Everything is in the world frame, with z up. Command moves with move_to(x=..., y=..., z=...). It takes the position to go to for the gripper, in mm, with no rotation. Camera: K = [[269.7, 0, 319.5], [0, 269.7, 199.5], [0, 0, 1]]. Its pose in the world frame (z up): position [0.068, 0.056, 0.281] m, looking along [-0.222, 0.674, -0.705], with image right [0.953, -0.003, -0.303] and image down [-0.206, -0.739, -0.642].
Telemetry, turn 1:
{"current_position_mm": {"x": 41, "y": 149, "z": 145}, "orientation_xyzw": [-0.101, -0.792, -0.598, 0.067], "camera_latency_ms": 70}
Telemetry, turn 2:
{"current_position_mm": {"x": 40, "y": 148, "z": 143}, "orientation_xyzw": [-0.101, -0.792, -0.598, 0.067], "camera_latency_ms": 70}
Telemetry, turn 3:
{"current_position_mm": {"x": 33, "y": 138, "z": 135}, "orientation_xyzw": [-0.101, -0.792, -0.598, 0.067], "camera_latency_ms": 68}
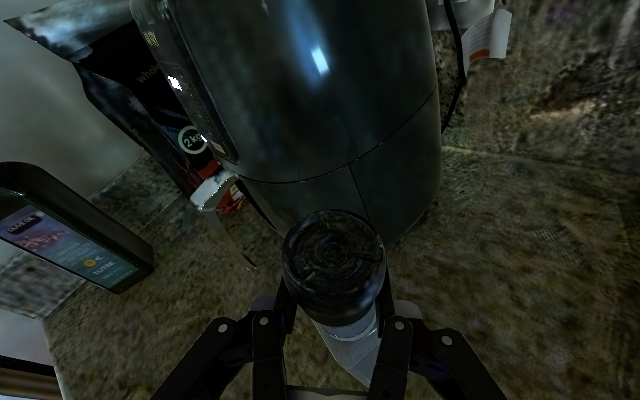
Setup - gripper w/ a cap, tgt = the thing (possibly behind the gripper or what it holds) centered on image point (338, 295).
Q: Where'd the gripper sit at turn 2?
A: {"x": 40, "y": 148, "z": 143}

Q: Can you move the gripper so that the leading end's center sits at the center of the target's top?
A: move_to(x=29, y=141, z=114)

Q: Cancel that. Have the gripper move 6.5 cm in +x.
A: move_to(x=98, y=138, z=135)
